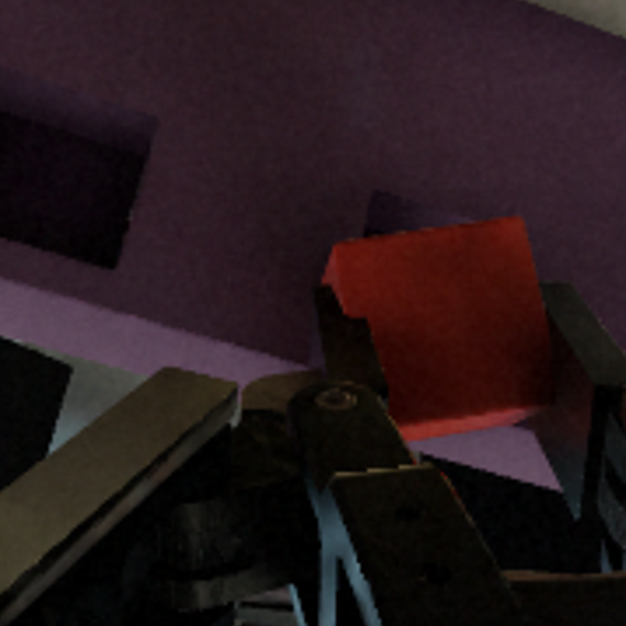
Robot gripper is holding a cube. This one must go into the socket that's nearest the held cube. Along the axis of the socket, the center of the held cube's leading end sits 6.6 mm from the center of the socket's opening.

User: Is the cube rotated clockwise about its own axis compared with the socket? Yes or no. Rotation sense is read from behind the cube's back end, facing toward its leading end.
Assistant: No
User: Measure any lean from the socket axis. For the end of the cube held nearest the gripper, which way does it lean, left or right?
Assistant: left
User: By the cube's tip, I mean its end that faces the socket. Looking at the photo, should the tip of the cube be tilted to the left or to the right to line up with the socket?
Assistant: To the left.
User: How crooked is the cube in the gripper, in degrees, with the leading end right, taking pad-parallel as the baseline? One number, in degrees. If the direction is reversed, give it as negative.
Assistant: -1.0
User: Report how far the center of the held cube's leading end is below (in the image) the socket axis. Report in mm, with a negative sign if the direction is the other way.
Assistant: 16.0
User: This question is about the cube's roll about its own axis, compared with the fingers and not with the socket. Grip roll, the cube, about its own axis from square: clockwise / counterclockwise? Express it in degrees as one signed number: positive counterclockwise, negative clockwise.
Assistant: 8.4
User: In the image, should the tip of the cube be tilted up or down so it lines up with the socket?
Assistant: down
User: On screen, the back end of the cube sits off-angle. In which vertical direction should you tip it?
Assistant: Up
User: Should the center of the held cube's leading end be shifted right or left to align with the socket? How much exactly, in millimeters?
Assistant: Right, 7.8 mm
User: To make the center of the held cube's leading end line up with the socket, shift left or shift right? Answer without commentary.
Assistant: Right
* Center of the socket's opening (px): (437, 285)
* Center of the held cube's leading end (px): (415, 355)
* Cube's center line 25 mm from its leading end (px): (443, 325)
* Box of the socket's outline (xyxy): [342, 187, 523, 386]
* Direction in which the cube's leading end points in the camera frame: [-0.06, 0.26, 0.96]
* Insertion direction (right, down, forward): [-0.28, 0.33, 0.90]
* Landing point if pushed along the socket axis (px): (401, 365)
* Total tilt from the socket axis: 13.7°
